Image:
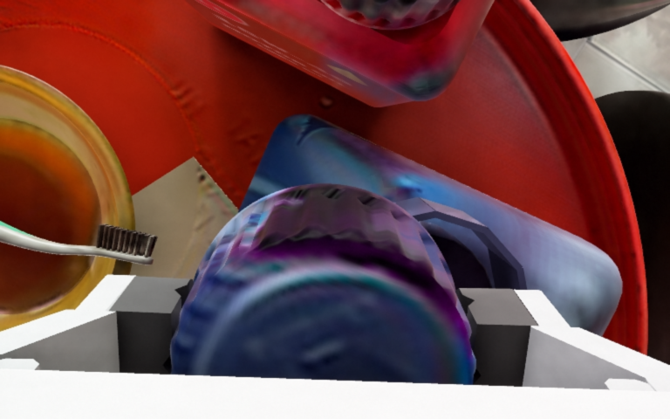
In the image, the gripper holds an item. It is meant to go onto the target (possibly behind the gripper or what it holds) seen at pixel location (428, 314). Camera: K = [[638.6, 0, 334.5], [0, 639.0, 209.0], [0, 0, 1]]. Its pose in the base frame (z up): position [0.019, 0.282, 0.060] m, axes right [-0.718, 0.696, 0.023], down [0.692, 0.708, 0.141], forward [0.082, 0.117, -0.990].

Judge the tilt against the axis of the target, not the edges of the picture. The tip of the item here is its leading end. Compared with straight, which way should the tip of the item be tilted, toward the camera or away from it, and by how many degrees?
Away from the camera, 5°

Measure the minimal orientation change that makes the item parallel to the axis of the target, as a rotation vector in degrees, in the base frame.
[4, -4, 0]

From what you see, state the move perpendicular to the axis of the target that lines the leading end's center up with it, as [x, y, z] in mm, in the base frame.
[-12.5, 17.8, 0.0]

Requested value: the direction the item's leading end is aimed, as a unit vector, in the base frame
[-0.08, -0.06, -0.99]

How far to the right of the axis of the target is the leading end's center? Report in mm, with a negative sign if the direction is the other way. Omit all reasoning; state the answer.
-19.3

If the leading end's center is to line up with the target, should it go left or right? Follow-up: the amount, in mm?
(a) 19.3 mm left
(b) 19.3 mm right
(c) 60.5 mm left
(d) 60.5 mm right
b

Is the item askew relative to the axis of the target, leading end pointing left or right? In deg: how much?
Right, 2°

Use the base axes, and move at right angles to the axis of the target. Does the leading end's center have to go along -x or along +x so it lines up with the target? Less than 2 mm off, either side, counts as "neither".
-x

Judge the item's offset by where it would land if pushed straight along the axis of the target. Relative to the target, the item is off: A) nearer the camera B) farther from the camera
A

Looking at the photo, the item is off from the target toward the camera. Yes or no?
Yes
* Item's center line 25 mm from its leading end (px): (322, 377)
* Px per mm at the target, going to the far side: 4.7
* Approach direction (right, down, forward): [-0.02, -0.14, 0.99]
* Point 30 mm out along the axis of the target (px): (460, 372)
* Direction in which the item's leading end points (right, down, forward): [-0.01, -0.24, 0.97]
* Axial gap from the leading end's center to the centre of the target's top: 10.2 mm
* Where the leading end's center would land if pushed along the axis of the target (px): (323, 296)
